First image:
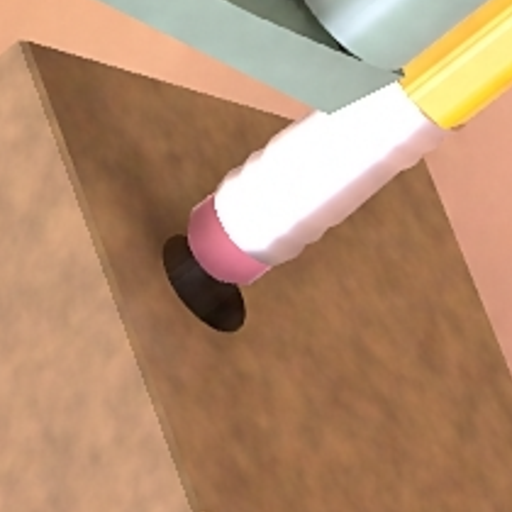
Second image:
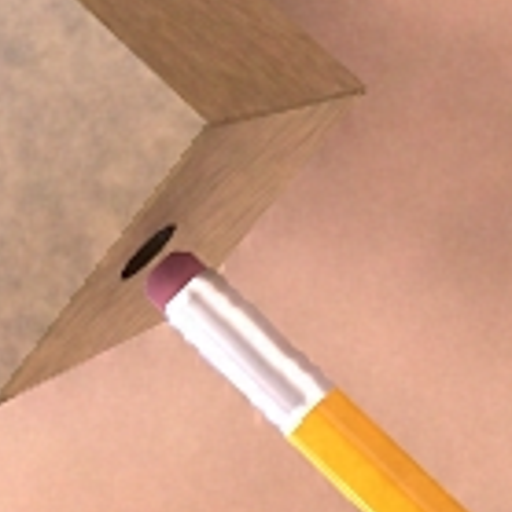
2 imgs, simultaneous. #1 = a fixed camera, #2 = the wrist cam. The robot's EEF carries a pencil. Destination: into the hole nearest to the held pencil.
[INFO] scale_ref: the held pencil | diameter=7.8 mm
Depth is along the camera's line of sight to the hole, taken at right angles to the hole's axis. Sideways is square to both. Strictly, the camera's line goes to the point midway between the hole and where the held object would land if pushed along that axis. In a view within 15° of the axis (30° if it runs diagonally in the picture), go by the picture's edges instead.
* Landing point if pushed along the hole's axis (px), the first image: [187, 272]
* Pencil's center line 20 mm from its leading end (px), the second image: [297, 398]
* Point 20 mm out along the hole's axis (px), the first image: [399, 133]
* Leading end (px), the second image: [161, 267]
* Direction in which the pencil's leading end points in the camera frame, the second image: [-0.69, -0.69, 0.21]
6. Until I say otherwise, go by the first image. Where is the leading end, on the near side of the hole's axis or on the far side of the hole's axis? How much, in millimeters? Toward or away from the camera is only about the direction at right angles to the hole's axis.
Near side, 1 mm
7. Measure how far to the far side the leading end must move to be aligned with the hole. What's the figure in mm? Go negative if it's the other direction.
+1
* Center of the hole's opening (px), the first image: [204, 283]
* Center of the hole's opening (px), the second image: [148, 252]
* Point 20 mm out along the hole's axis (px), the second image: [280, 382]
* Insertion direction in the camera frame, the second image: [-0.69, -0.70, 0.21]
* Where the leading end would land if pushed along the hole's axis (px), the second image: [144, 250]
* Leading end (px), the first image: [211, 253]
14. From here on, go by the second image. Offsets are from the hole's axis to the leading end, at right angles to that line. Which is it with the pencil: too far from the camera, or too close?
Too close to the camera, 2 mm.
